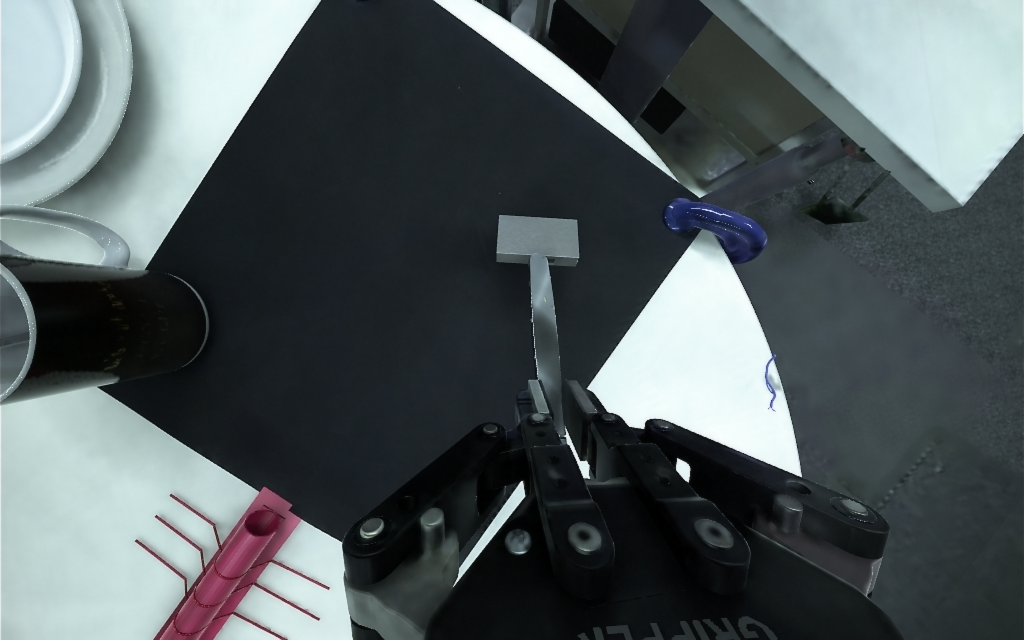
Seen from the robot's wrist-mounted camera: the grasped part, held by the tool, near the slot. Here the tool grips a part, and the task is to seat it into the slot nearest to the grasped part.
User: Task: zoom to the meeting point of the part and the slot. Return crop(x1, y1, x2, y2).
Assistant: crop(470, 220, 590, 340)
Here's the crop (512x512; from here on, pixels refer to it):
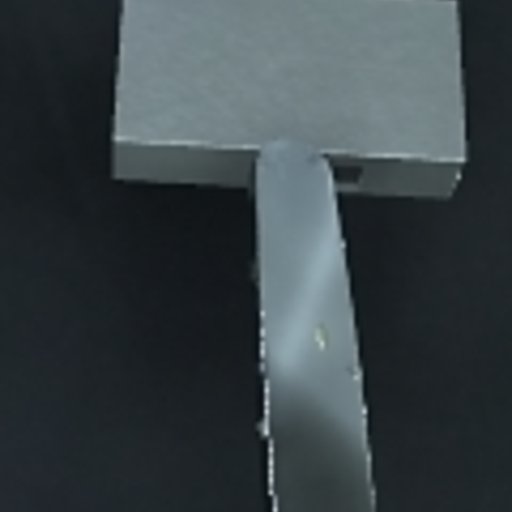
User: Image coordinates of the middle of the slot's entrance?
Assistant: (314, 172)
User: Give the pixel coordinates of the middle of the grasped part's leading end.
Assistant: (288, 146)
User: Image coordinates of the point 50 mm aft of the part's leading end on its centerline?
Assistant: (315, 439)
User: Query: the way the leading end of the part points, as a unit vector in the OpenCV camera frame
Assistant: [-0.04, -0.90, 0.43]
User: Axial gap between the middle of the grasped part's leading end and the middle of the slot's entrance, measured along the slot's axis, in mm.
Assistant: 2.1 mm
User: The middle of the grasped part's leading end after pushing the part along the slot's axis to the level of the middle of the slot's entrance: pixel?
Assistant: (288, 135)
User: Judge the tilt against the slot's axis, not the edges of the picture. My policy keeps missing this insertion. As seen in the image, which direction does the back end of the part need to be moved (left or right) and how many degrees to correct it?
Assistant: Left, 5 degrees
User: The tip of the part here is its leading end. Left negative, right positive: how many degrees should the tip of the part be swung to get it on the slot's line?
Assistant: 5°
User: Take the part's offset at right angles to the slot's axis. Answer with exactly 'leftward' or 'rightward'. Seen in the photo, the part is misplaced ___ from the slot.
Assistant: leftward
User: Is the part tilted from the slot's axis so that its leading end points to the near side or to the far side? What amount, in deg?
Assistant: far side, 1°
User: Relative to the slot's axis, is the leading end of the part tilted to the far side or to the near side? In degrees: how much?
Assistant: far side, 1°
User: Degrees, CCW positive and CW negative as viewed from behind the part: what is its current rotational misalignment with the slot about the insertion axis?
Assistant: -14°
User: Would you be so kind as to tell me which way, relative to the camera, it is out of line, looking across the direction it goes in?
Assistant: Toward the camera
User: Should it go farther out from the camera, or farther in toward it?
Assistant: Farther out from the camera, 9.9 mm.
